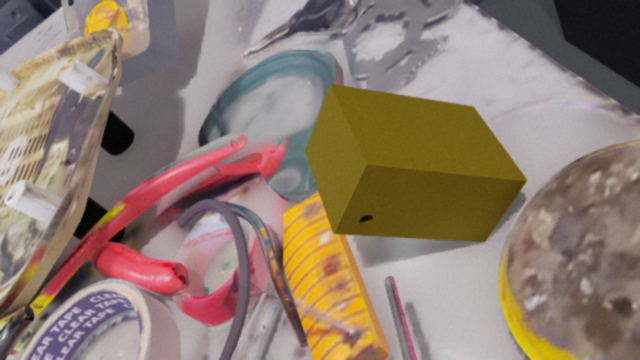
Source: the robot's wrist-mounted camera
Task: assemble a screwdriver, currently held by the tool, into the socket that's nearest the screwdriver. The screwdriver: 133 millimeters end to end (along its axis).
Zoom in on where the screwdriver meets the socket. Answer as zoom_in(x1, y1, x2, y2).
zoom_in(310, 170, 500, 360)
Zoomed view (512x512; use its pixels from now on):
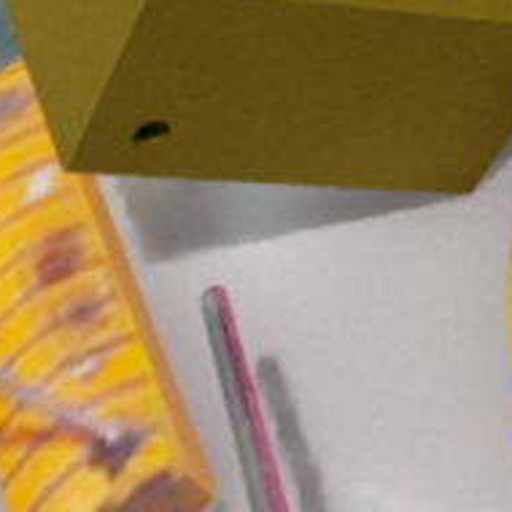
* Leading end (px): (212, 296)
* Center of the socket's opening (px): (151, 134)
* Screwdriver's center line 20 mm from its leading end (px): (244, 400)
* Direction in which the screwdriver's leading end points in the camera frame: [-0.09, -0.47, 0.88]
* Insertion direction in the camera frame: [-0.24, -0.66, 0.71]
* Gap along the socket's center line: 22.6 mm
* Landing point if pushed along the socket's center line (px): (161, 171)
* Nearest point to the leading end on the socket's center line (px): (203, 260)
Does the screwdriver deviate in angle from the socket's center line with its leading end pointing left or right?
Right
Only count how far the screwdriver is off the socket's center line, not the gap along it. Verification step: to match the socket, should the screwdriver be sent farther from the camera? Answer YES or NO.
NO
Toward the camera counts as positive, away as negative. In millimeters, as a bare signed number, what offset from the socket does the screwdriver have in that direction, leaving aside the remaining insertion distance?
-8.0
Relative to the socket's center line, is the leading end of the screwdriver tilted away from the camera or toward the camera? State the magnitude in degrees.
Away, 16°
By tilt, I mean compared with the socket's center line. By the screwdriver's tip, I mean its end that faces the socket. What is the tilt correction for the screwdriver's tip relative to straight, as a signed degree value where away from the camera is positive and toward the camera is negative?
-16°
